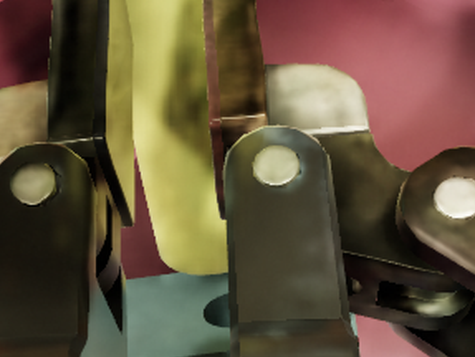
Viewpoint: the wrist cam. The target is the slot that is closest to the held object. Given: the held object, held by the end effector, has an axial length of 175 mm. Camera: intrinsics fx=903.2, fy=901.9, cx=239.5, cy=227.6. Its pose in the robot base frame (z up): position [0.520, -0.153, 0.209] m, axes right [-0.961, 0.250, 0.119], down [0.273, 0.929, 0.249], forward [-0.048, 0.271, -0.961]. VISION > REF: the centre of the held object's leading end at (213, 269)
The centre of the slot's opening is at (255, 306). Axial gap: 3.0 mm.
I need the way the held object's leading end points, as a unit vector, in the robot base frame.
[0.06, 0.82, -0.57]

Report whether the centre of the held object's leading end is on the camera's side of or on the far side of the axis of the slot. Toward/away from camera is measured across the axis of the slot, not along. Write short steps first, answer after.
Leading end at (213, 269), slot at (255, 306)
Gap along the axis ≈ 3.0 mm
Pushed straight in, it lands at (215, 278)
Its miss has a component of 37.1 px away from the camera
Scale that way ≈ 3.79 px/mm
Offset = 37.1 / 3.79 = 9.8 mm
=> far side

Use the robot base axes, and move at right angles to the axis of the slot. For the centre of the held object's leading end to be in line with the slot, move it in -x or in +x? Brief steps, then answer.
Move right ≈ 6.4 mm, along [-1.00, 0.02, 0.03]
Move away from the camera ≈ -9.8 mm, along [-0.04, -0.52, -0.86]
x: 6.4 × -1.0 + -9.8 × -0.04 = -6.0 mm
=> -x

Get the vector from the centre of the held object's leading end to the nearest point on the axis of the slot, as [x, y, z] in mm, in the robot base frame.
[-6.1, 5.2, 8.6]

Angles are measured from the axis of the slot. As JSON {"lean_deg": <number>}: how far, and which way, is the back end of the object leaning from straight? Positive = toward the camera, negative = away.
{"lean_deg": 4}

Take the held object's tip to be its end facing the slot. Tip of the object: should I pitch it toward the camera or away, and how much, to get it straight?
Toward, 4°

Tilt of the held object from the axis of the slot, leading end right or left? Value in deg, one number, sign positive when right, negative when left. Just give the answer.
-3

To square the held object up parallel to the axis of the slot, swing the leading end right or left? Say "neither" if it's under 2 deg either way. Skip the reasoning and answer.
right

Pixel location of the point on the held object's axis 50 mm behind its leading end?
(180, 85)

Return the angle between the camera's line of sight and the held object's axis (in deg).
37 deg

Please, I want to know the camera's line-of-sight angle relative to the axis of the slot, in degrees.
38 deg

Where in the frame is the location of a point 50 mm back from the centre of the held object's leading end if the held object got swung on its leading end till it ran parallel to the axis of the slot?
(160, 77)

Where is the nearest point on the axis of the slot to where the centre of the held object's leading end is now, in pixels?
(253, 297)

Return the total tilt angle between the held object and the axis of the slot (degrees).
5 deg
